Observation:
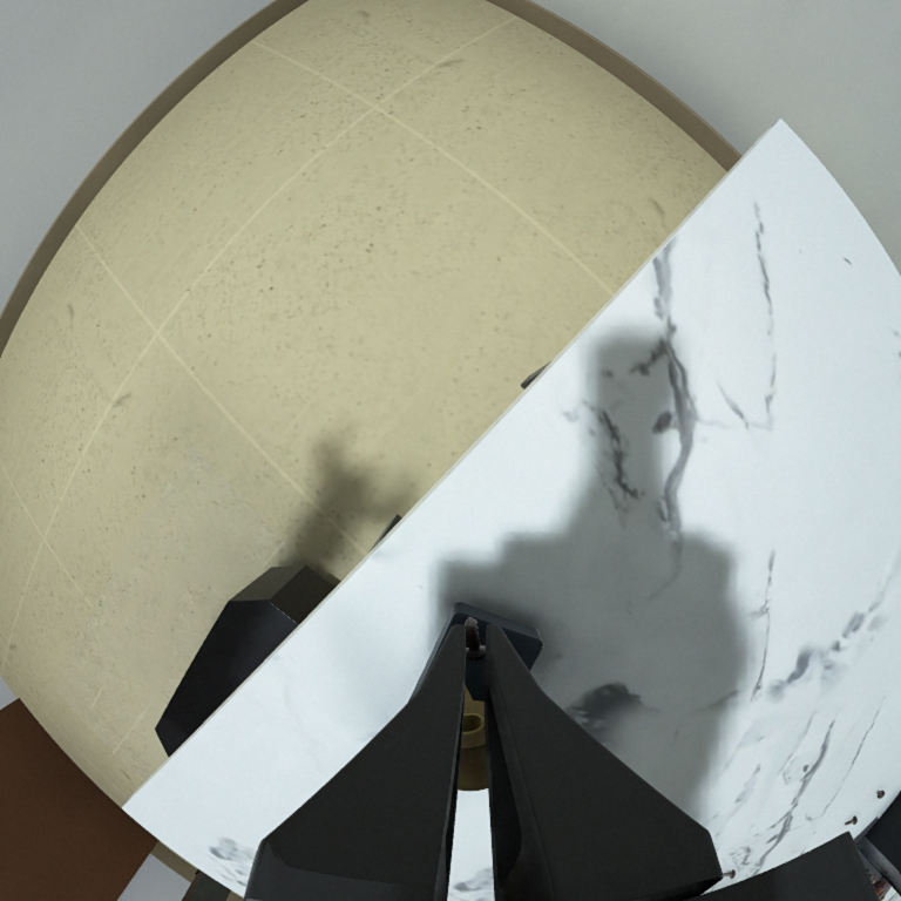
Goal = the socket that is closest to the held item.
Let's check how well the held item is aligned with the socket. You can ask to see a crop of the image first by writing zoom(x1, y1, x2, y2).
zoom(370, 580, 560, 770)
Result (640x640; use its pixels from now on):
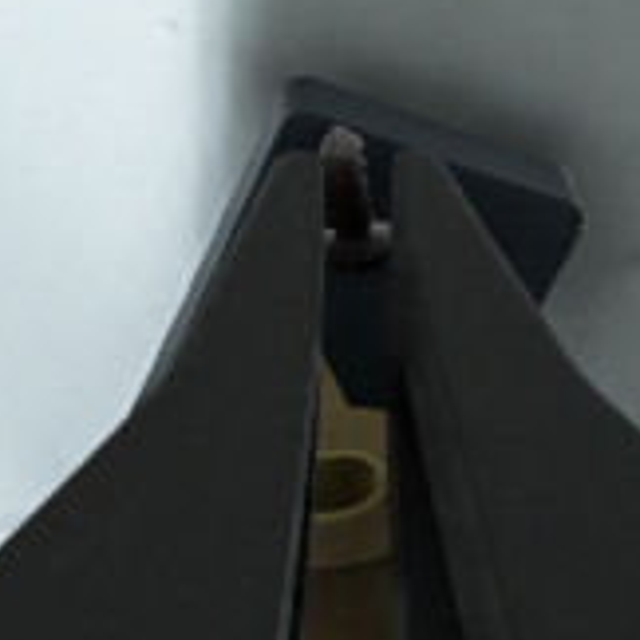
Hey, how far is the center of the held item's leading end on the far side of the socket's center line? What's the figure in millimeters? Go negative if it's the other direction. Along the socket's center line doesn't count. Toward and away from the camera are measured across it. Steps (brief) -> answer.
Leading end at x=358, y=265, socket at x=329, y=482
Gap along the axis ≈ 23.9 mm
Pushed straight in, it lands at x=390, y=505
Its miss has a component of 30.5 px closer to the camera
Scale that way ≈ 7.26 px/mm
Offset = 30.5 / 7.26 = 4.2 mm
So: -4.2
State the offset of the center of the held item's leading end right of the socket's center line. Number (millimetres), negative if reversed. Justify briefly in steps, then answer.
Leading end at x=358, y=265, socket at x=329, y=482
Gap along the axis ≈ 23.9 mm
Pushed straight in, it lands at x=390, y=505
Its miss has a component of 56.9 px right
Scale that way ≈ 12.31 px/mm
Offset = 56.9 / 12.31 = 4.6 mm
So: 4.6
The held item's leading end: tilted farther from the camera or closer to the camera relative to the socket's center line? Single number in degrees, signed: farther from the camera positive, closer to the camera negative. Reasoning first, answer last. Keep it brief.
If it were straight, the held item would be seen about 60° from end-on
It's seen about 65° from end-on
Its back end leans 65 - 60 = 5° farther from the camera, so its leading end points closer to the camera
So: -5
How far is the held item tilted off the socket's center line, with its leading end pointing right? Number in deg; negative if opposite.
1
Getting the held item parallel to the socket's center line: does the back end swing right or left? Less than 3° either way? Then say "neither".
neither
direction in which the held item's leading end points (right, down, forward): [0.14, 0.99, -0.04]
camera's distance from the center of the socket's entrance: 13.1 cm
